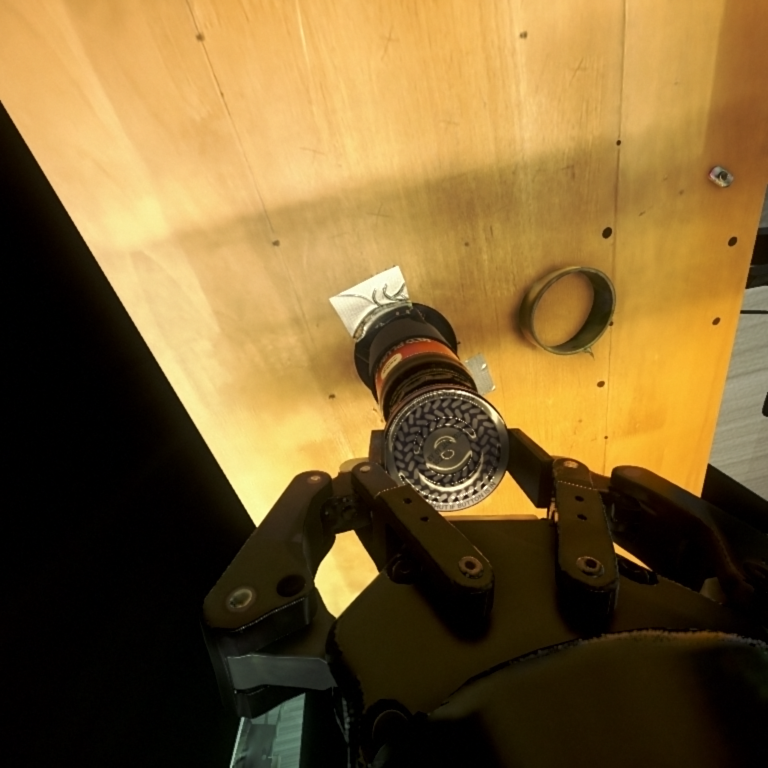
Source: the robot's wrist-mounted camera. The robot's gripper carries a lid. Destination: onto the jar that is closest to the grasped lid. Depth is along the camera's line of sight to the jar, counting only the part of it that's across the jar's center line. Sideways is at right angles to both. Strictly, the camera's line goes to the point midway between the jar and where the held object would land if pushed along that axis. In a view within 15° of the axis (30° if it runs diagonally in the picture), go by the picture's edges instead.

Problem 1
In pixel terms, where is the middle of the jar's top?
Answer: (438, 420)
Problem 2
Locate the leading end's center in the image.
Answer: (443, 445)
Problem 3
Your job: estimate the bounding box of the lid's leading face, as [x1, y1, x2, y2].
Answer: [381, 384, 505, 504]
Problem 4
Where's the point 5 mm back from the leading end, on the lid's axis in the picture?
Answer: (445, 448)
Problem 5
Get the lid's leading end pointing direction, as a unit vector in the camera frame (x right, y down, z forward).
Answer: [-0.01, -0.10, 0.99]
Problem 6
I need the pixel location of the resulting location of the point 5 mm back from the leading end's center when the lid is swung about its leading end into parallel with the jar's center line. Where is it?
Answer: (446, 451)
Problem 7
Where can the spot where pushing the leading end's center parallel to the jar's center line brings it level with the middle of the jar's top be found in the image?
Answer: (429, 414)
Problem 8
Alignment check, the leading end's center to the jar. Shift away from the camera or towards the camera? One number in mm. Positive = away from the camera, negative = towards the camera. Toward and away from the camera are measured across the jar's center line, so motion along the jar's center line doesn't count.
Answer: 6.5
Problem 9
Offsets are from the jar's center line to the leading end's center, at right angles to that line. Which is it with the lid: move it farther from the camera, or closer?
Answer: Move it farther from the camera, 6.5 mm.
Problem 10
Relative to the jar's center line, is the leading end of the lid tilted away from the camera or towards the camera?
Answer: Away
